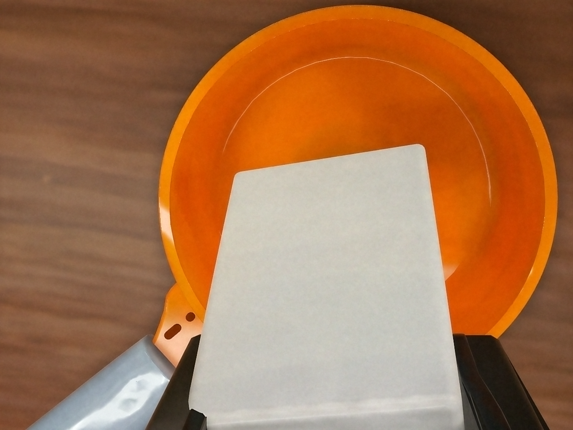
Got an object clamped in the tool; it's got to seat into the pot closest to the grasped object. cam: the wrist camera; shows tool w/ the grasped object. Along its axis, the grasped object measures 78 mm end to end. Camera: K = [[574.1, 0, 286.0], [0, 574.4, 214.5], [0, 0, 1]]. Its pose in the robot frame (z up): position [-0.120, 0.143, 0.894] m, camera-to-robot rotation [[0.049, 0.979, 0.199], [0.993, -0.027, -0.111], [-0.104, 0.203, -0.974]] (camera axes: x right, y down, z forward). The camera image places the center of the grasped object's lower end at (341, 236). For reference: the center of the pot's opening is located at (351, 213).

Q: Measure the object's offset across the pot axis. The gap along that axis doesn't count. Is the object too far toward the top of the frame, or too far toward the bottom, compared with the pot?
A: Too far toward the bottom
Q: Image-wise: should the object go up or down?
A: Up
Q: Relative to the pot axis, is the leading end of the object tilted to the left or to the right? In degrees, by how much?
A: 1° left
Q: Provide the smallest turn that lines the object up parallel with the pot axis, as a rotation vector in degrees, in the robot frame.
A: [0, -18, 0]
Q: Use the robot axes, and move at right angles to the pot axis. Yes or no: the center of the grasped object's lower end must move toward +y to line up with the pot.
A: yes
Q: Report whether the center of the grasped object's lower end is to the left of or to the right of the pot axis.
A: left
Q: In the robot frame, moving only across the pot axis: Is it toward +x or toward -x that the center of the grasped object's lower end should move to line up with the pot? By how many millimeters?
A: 0.6 mm -x
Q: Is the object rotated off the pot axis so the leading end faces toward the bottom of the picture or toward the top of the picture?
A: up
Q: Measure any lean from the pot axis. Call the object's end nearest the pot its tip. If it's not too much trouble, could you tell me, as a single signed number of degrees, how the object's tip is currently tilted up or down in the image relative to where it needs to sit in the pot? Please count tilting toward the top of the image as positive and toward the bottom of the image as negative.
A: +18°
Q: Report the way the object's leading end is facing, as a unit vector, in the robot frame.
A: [-0.31, 0.00, -0.95]
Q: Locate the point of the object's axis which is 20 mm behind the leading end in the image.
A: (341, 299)
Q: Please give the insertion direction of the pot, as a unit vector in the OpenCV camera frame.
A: [0.10, -0.20, 0.97]
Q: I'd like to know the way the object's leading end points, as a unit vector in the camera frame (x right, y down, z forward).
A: [0.09, -0.49, 0.86]
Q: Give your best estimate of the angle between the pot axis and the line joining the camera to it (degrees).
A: 12
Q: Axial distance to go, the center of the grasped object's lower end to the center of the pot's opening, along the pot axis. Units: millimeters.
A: Unclear when looking along the axis: roughly 16 to 30 mm. A side view would help.
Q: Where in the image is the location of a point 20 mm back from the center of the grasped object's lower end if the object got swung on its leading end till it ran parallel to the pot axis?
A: (340, 265)
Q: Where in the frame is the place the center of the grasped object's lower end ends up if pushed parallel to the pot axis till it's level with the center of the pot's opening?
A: (342, 216)
